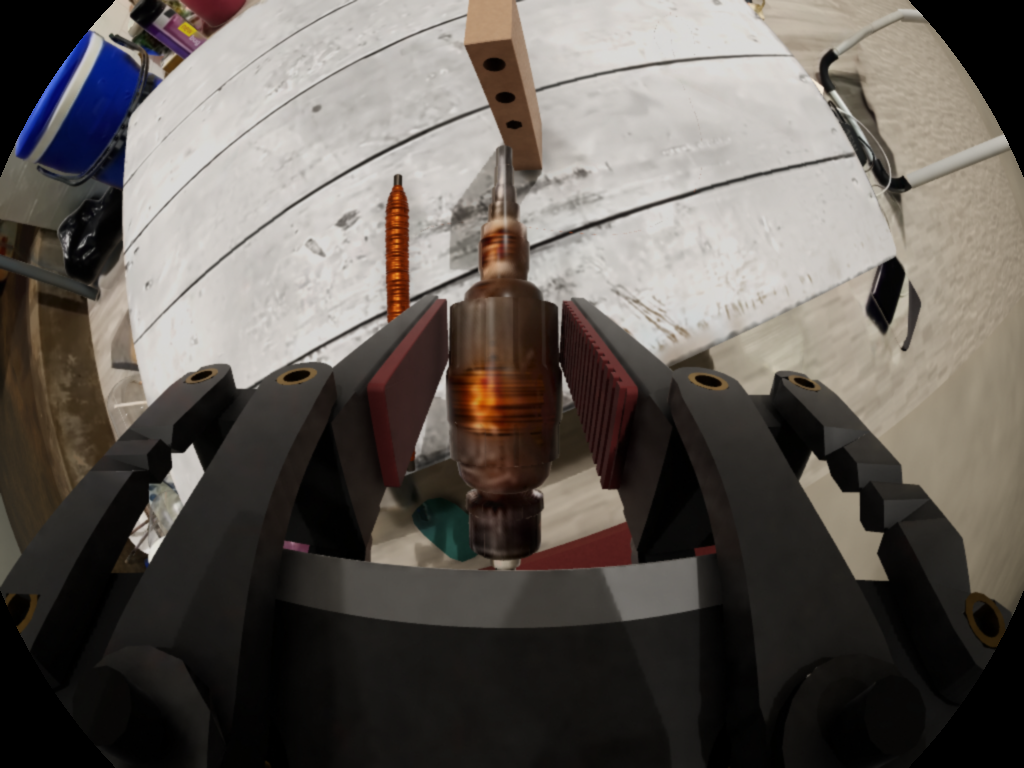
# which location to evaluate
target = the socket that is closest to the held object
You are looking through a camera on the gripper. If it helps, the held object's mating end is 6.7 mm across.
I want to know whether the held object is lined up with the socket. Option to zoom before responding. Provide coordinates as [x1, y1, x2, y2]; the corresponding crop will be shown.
[420, 30, 610, 220]
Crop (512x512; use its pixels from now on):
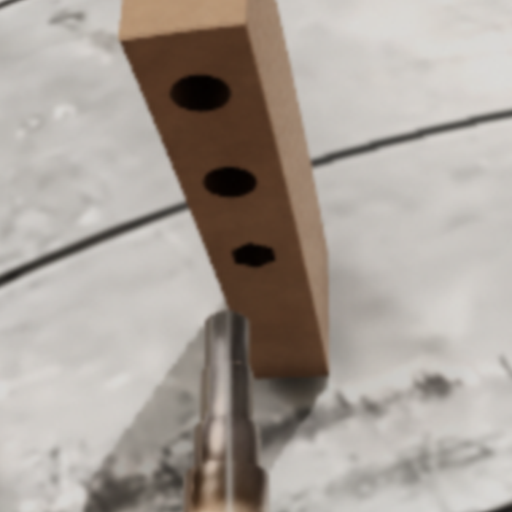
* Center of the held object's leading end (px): [227, 319]
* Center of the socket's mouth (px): [230, 182]
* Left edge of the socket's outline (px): [202, 182]
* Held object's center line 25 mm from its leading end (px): [226, 481]
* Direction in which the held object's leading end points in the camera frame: [0.00, -1.00, -0.01]
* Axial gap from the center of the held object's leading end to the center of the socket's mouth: 26.1 mm
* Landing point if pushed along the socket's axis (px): [230, 172]
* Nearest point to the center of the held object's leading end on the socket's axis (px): [226, 328]
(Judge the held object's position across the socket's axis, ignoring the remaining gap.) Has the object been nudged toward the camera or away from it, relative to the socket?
Toward it
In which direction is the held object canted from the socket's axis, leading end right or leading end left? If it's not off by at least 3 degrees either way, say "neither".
neither
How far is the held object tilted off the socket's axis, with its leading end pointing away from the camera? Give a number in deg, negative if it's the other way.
+5
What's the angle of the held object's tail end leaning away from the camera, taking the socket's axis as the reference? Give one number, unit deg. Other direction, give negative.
-5
